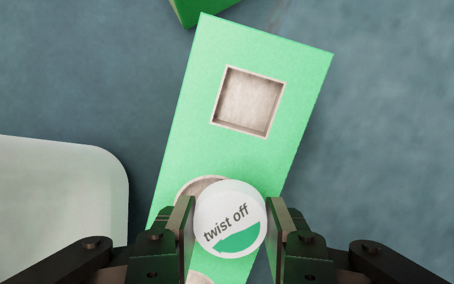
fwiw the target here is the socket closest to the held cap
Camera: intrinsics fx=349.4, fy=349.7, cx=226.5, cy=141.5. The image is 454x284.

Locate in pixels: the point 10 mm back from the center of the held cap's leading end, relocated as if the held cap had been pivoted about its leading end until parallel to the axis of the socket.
(230, 225)
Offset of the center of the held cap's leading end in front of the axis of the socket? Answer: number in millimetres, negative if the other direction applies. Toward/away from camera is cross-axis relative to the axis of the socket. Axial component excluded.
2
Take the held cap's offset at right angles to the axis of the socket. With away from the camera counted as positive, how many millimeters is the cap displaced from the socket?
-2 mm
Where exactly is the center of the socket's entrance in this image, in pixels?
(212, 210)
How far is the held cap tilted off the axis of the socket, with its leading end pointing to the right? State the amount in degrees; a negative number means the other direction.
1
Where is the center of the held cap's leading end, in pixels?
(230, 213)
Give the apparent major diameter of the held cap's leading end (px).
72 px
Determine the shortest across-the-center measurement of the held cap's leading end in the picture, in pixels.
65 px
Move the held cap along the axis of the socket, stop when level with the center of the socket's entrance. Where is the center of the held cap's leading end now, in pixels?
(230, 207)
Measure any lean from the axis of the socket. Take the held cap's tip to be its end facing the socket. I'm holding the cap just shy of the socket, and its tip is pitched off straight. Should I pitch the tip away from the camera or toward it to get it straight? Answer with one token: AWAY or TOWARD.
TOWARD
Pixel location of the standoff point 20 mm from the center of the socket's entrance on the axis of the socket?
(210, 235)
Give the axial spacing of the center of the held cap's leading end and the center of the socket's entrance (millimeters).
5 mm
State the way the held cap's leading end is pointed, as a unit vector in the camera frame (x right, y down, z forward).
[0.01, -0.26, 0.97]
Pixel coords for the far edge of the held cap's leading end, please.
(228, 245)
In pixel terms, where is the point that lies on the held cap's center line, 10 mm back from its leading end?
(230, 223)
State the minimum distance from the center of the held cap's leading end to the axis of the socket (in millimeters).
9 mm
